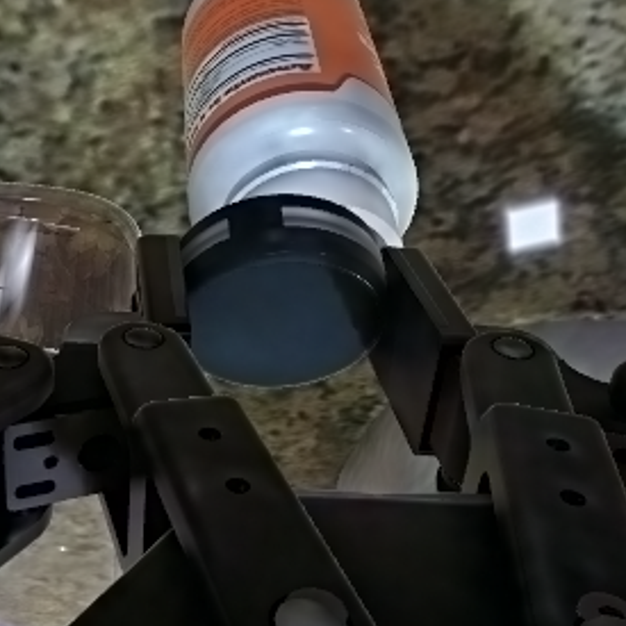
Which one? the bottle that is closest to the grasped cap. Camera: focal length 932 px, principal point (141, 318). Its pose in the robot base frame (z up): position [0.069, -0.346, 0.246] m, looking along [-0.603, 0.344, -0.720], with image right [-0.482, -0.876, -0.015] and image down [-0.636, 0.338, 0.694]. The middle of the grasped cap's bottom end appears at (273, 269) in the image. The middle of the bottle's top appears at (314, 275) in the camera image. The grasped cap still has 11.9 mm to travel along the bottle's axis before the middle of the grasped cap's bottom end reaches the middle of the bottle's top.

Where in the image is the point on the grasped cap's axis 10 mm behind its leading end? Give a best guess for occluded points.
(278, 310)

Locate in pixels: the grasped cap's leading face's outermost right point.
(379, 253)

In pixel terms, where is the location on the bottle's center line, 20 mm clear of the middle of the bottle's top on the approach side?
(327, 345)

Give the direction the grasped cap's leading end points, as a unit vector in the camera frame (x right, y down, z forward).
[0.00, -0.77, 0.64]

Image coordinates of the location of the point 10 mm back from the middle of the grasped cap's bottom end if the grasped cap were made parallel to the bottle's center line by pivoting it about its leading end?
(278, 306)

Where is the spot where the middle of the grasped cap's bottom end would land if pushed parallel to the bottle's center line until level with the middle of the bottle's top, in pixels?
(267, 229)

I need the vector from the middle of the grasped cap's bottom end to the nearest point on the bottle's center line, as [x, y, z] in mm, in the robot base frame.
[-15.3, -3.7, 0.0]

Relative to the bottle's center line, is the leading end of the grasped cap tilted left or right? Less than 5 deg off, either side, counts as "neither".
neither

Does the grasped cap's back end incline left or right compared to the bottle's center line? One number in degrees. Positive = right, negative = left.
-1

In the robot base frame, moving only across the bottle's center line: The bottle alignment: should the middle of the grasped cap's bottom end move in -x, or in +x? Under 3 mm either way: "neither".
-x

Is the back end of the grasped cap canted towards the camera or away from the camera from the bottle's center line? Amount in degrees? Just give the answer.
away, 7 deg

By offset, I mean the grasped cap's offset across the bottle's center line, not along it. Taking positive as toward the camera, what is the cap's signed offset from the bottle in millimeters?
+13.8 mm

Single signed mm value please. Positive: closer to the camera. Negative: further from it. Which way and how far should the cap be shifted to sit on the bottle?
-13.8

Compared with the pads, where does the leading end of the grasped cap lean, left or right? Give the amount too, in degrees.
0 deg

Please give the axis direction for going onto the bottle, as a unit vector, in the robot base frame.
[0.00, 0.00, -1.00]
